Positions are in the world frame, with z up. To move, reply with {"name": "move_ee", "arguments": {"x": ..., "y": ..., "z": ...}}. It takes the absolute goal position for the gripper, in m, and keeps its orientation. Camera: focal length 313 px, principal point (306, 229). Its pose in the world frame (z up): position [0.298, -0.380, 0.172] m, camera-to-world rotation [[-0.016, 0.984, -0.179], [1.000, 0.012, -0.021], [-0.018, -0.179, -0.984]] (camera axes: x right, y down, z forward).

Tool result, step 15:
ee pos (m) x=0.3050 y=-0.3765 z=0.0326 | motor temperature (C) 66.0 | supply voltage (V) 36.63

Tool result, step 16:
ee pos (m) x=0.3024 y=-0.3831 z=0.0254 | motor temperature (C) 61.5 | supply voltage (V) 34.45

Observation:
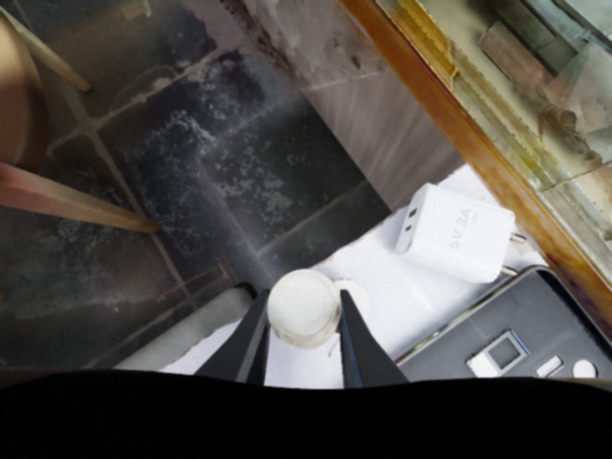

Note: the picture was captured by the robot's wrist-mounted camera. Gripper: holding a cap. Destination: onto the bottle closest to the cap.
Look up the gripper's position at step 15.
x=0.3050 y=-0.3765 z=0.0326
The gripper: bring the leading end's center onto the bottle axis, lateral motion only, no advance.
{"name": "move_ee", "arguments": {"x": 0.3000, "y": -0.3650, "z": 0.0254}}
